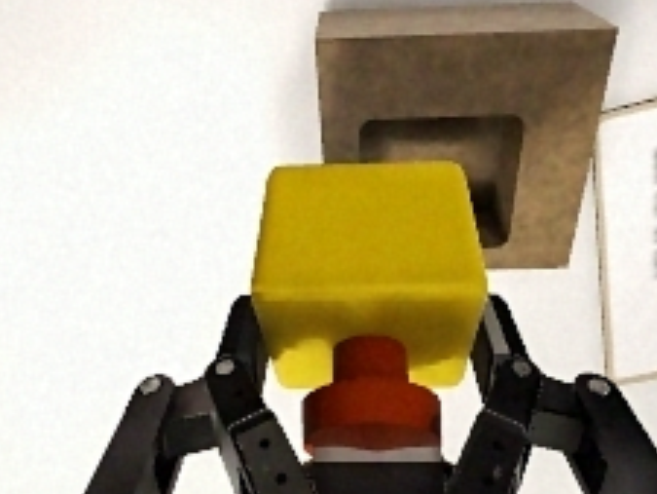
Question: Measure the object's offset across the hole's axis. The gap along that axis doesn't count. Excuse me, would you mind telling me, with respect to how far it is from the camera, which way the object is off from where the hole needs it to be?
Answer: Too near the camera

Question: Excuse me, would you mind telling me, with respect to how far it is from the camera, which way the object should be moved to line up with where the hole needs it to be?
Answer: Farther from the camera

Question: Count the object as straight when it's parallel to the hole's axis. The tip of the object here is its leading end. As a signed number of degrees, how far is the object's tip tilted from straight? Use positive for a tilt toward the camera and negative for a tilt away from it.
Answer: +16°

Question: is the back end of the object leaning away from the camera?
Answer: yes

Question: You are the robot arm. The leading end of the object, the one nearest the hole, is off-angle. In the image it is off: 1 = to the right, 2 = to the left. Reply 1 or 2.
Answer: 1

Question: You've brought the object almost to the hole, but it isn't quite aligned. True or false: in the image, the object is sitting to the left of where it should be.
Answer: True

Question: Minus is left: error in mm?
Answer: -32.5 mm
